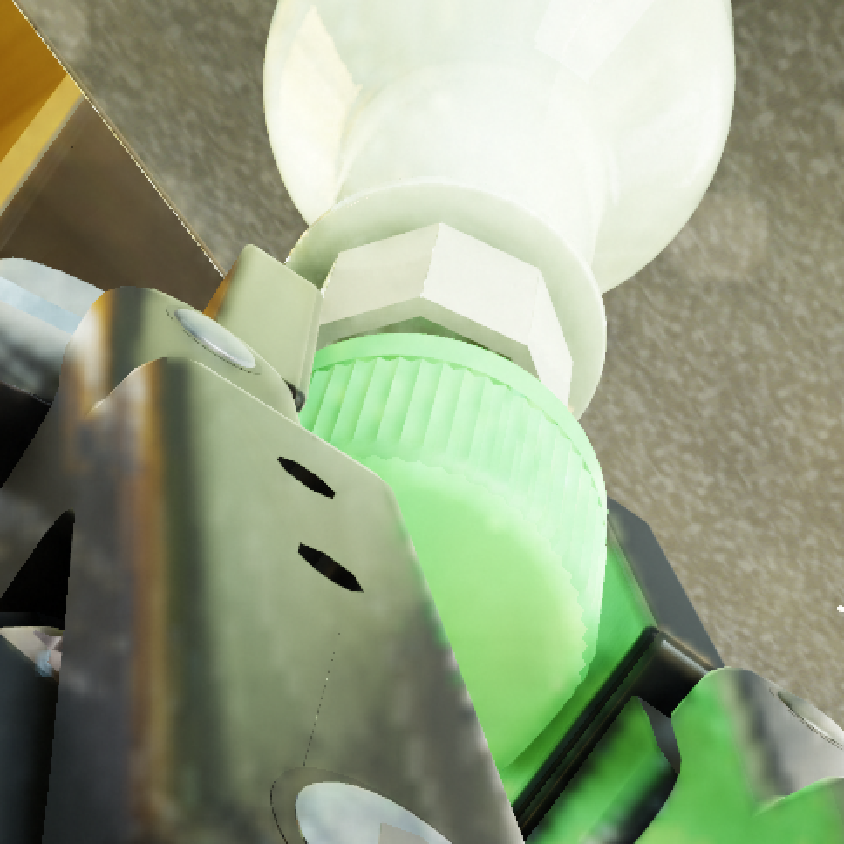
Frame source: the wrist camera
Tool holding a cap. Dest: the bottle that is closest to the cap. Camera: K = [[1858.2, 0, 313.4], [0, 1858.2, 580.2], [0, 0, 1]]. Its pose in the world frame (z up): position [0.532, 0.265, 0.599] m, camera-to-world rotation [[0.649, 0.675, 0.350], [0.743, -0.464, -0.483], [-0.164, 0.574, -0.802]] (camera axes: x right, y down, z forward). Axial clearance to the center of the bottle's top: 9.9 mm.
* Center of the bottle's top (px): (414,430)
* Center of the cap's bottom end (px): (412,507)
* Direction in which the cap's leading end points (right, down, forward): [0.17, -0.54, 0.83]
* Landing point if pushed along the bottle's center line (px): (428,433)

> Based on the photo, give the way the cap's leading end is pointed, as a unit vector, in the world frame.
[0.04, -0.02, -1.00]

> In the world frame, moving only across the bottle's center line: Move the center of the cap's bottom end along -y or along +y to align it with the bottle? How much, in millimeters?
-y, 1 mm

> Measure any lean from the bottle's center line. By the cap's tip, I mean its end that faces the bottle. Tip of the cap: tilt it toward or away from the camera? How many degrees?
Toward, 2°

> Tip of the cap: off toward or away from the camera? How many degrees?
Away, 2°

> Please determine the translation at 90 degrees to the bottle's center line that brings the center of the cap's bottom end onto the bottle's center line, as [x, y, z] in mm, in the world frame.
[-0.8, -0.7, 0.0]

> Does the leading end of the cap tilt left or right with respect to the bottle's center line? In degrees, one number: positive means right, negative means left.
1

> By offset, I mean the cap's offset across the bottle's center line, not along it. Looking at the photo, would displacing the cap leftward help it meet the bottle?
Yes

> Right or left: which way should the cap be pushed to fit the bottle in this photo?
It should be pushed to the left.
